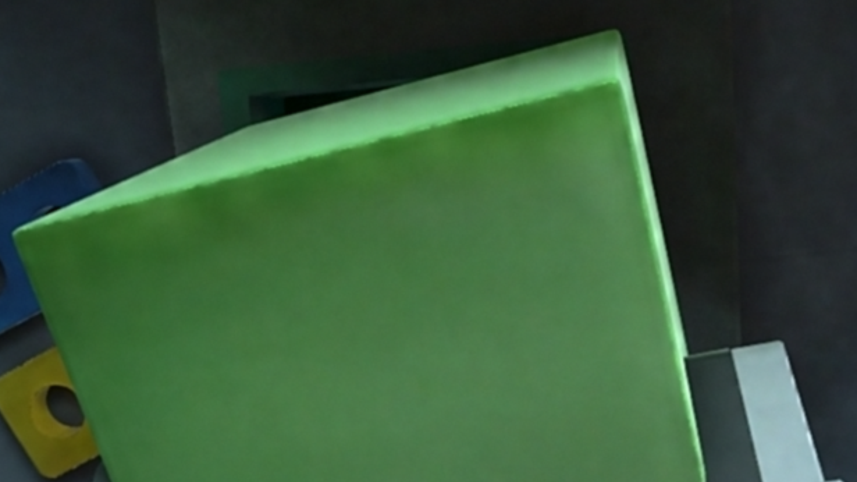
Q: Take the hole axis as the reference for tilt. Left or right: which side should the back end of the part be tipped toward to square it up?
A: Right

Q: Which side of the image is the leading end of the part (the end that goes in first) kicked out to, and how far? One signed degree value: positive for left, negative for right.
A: -7.3°

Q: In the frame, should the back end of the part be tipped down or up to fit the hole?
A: up

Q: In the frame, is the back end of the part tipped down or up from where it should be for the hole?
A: down

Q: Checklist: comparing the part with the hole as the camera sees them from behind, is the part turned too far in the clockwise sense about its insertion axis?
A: No

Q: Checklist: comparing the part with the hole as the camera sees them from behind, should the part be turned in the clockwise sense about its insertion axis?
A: Yes

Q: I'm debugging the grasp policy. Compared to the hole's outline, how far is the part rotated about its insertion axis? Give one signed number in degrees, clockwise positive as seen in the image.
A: -9.4°

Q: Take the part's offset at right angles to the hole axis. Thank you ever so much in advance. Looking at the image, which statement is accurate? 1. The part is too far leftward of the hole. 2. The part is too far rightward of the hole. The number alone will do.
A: 2

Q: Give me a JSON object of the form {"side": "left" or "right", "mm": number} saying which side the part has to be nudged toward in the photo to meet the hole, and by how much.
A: {"side": "left", "mm": 6}

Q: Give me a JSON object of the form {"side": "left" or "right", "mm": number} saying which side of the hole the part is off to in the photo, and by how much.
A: {"side": "right", "mm": 6}
